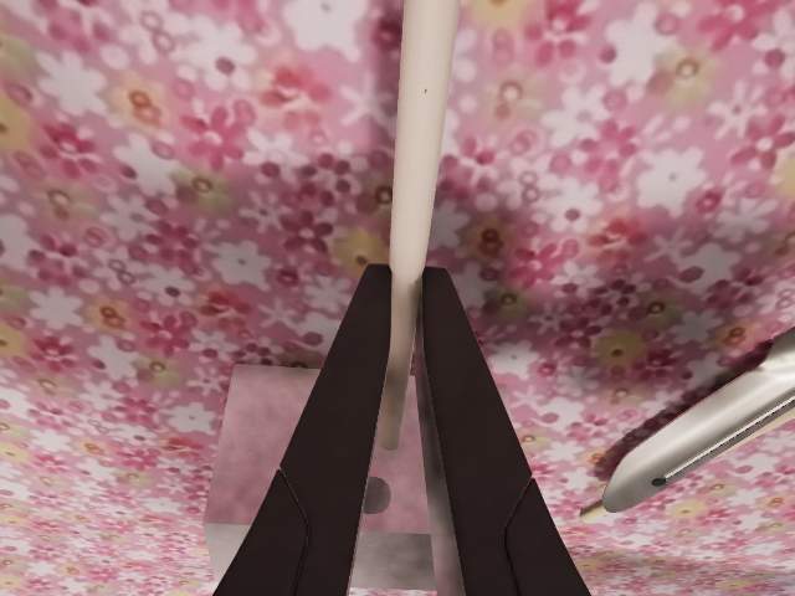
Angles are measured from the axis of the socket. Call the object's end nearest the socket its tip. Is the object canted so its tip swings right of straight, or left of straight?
Right
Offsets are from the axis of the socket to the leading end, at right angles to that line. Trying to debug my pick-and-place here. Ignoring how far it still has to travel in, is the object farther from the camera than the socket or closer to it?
Farther
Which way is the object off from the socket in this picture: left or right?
right
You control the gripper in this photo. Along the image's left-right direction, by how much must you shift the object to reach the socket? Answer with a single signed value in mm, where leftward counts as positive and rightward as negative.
+2 mm
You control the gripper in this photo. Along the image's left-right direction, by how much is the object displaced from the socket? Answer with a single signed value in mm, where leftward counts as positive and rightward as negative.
-2 mm
